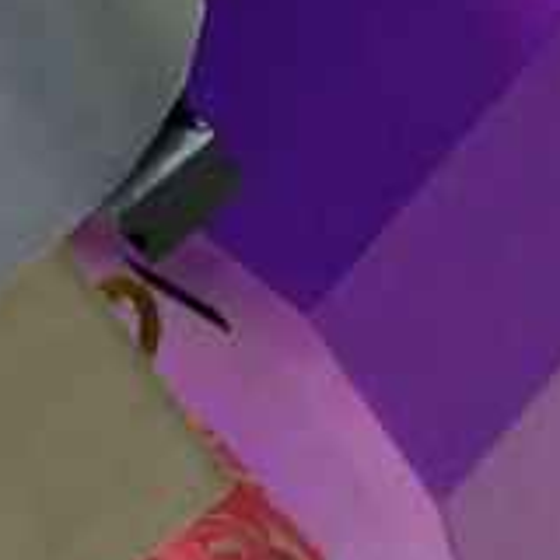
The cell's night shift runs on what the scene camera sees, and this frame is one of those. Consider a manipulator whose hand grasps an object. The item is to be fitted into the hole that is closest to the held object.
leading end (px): (146, 287)
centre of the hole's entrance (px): (177, 293)
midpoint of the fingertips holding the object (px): (29, 468)
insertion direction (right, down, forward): [0.65, -0.73, 0.23]
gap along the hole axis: 1.3 mm
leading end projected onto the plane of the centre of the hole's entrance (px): (159, 273)
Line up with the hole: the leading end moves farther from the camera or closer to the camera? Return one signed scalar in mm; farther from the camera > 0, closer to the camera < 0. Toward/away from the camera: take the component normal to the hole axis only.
1.0
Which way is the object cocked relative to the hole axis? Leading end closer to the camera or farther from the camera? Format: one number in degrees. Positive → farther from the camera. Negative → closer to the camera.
-23
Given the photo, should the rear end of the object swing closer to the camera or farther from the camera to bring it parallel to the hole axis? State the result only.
closer
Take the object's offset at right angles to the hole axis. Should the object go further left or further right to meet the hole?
right
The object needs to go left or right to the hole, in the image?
Right
